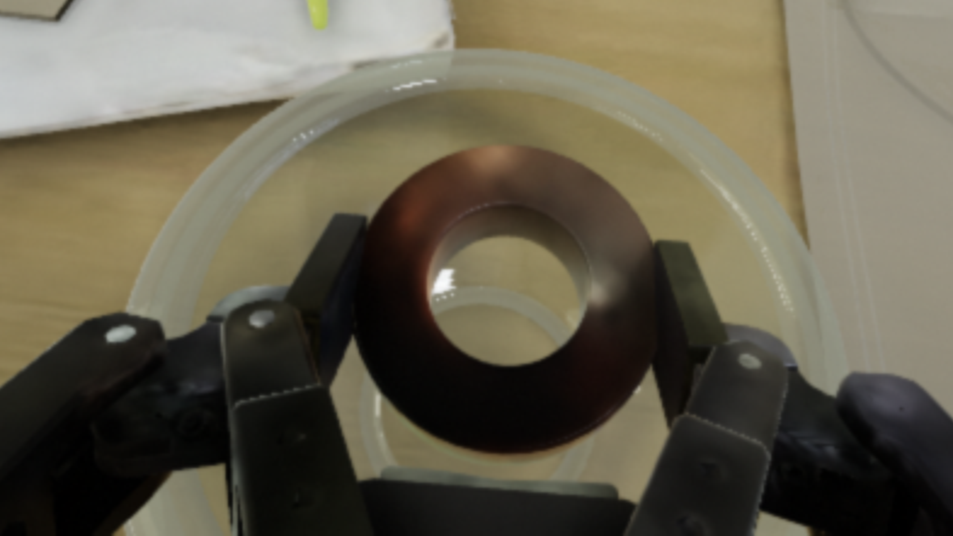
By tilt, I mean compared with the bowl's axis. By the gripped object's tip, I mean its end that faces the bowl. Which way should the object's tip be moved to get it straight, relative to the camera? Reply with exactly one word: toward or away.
toward
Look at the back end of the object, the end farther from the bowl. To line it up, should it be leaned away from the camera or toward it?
Away
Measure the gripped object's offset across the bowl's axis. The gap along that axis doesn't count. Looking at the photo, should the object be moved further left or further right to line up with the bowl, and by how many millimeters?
Further left, 1.6 mm
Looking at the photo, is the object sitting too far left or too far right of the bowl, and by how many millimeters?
Too far right, 1.6 mm
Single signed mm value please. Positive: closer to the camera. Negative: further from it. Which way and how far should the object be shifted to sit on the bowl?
-6.2
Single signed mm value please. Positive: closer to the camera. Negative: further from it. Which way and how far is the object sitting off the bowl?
6.2
